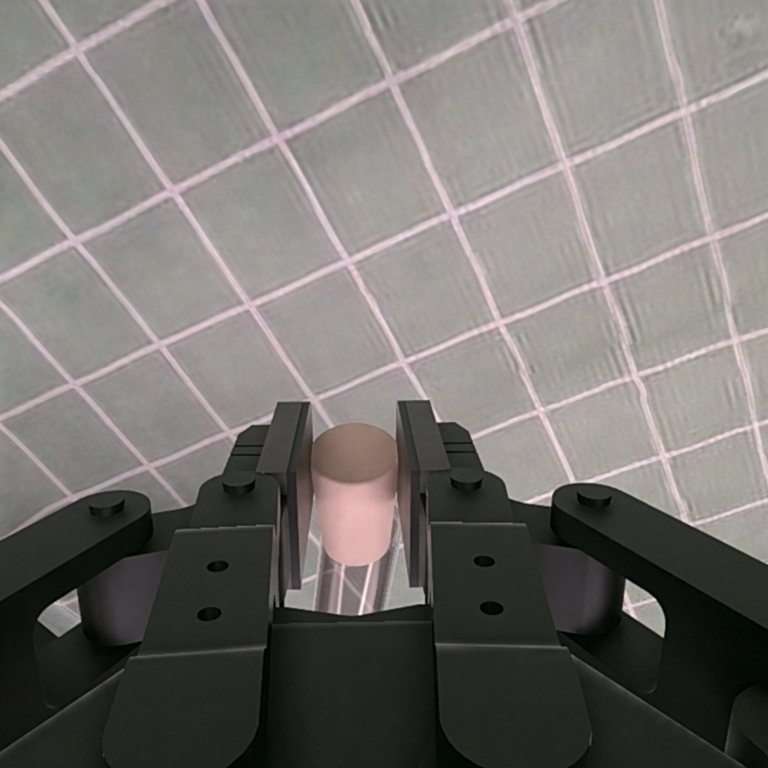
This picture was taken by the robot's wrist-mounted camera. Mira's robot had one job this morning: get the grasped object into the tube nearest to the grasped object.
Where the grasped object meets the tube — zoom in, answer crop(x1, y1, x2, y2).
crop(250, 400, 490, 640)
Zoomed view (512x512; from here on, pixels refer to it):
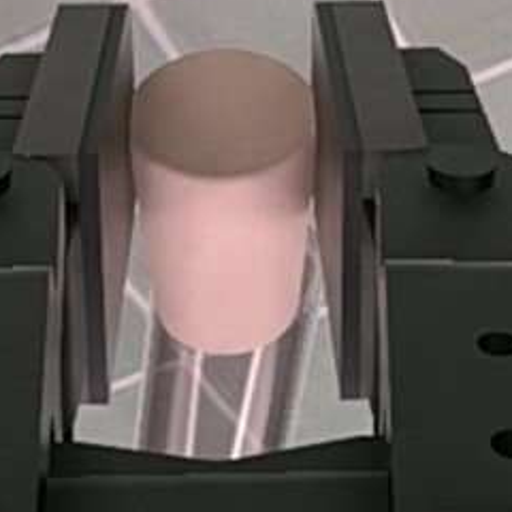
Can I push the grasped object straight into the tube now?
No. Tilt the grasped object's rear end 6.5° right, pivoting on its leading end. Move the grasped object 0.9 mm right and 8.0 mm away from the camera. Then push it straight in.
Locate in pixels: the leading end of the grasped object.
(227, 299)
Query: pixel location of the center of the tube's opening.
(242, 253)
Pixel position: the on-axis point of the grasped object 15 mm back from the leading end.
(225, 202)
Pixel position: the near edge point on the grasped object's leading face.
(218, 358)
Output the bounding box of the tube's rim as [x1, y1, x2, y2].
[165, 197, 318, 313]
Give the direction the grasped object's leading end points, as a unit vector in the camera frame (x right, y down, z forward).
[-0.01, 0.78, 0.62]
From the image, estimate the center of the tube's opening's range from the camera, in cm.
18.6 cm
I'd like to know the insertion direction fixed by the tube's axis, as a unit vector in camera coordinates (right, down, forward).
[-0.12, 0.79, 0.60]
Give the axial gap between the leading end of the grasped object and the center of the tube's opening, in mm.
1.2
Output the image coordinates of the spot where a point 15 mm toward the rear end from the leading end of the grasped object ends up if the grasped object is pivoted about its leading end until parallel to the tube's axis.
(242, 201)
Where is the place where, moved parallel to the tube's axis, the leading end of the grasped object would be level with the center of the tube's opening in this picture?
(226, 306)
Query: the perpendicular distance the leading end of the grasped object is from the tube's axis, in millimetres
8.1
